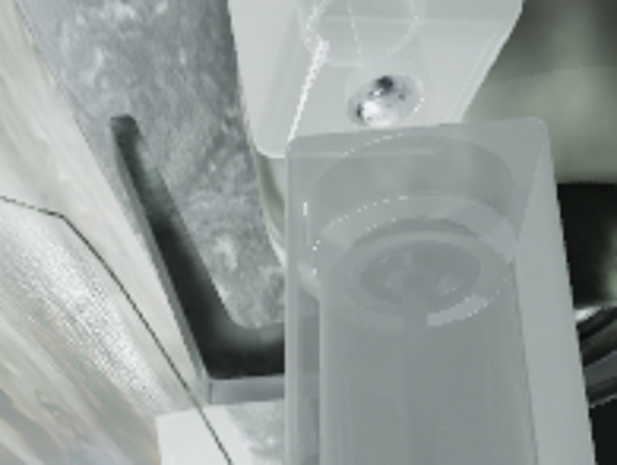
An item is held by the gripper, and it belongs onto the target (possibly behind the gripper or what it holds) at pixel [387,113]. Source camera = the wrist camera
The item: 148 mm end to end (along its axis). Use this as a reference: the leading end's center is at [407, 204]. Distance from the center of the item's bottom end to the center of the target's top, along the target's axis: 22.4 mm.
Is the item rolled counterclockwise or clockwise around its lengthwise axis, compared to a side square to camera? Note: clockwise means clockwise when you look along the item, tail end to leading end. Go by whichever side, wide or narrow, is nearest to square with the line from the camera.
clockwise
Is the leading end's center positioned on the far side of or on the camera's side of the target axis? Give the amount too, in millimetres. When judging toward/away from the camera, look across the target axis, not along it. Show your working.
Leading end at [407, 204], target at [387, 113]
Gap along the axis ≈ 22.4 mm
Pushed straight on, it lands at [386, 115]
Its miss has a component of 1.7 px away from the camera
Scale that way ≈ 2.91 px/mm
Offset = 1.7 / 2.91 = 0.6 mm
Answer: 0.6 mm to the far side
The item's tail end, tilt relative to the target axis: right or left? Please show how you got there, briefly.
Leading end at [407, 204]
50 mm back along its center line: [422, 428]
If it were straight, that would be at [463, 432]
The difference has a component of 38.3 px left
At about 5.66 px/mm, that's 38.3 / 5.66 = 6.8 mm
Its tail end leans asin(6.8 / 50) = 8° that way, so its leading end points right
Answer: left
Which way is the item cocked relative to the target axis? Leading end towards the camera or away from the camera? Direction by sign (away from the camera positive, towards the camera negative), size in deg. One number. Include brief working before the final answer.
If it were straight, the item would be seen about 58° from end-on
It's seen about 53° from end-on
Its tail end leans 58 - 53 = 5° towards the camera, so its leading end points away from the camera
Answer: 5
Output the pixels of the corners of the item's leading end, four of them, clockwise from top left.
[283, 134], [549, 113], [512, 263], [297, 275]
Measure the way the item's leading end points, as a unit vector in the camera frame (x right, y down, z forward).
[0.04, -0.91, 0.42]
